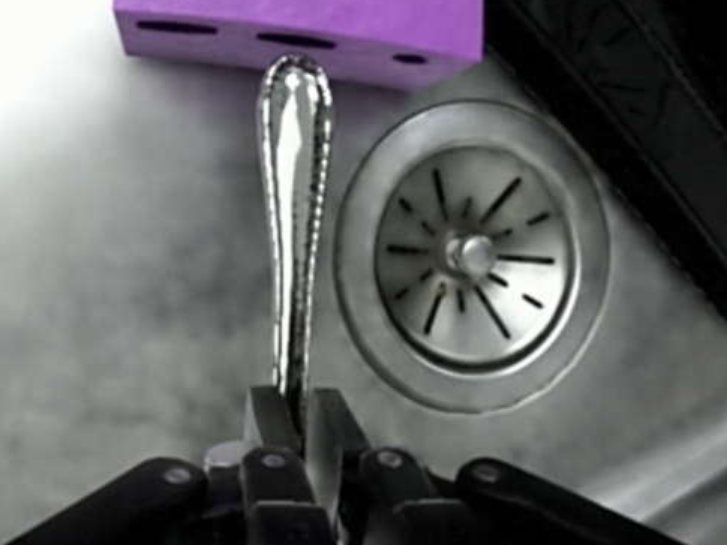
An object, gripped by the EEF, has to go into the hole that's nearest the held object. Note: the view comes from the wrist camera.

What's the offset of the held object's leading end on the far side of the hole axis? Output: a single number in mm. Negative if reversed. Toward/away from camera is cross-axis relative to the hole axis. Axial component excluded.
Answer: -0.1
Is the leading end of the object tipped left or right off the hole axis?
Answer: Left
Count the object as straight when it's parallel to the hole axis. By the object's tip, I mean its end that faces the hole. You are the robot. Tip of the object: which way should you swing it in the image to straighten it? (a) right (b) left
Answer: a
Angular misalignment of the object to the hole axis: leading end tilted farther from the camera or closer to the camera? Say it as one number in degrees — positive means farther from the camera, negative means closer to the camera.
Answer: +10
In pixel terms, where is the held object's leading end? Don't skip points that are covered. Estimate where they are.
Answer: (295, 56)
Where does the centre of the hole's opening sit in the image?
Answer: (297, 40)
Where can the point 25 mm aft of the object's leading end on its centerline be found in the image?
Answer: (295, 140)
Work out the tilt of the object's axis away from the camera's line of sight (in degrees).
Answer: 66
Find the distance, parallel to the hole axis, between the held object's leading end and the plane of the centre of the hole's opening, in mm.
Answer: 4.6 mm
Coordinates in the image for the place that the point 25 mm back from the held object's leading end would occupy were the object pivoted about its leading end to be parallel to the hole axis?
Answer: (288, 143)
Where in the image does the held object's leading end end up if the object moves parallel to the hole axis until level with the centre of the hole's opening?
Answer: (296, 40)
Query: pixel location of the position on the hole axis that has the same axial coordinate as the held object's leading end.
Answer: (296, 56)
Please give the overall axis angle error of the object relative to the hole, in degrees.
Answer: 11
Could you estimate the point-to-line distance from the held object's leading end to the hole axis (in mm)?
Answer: 0.3
